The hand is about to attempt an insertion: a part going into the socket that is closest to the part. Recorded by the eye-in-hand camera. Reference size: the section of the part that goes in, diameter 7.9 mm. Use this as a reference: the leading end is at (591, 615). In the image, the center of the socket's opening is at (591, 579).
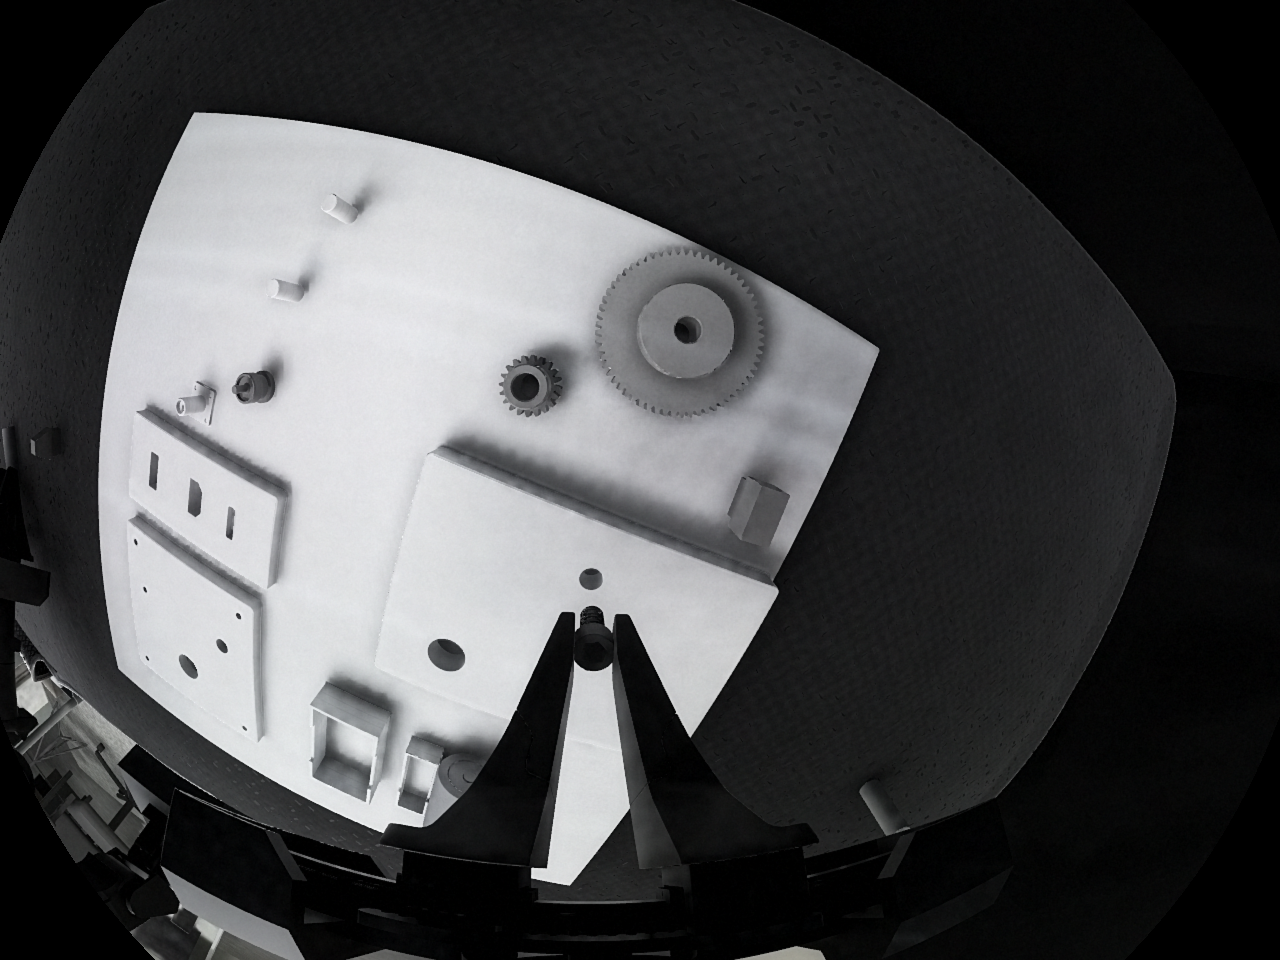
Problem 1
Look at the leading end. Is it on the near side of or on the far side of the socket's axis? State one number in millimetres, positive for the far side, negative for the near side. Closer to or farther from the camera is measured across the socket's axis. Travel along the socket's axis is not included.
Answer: 2
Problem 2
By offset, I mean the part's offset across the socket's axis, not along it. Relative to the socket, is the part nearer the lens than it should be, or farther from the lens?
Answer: Farther
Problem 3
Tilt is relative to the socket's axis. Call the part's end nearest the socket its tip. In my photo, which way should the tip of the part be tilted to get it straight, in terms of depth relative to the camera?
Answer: Toward the camera
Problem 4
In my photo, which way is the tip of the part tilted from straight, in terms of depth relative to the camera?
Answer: Away from the camera
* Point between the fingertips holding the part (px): (590, 620)
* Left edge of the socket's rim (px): (579, 579)
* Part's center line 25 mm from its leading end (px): (593, 648)
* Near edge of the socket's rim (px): (591, 568)
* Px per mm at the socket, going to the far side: 2.4
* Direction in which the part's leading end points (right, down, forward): [-0.12, -0.10, 0.99]
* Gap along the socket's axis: 25 mm
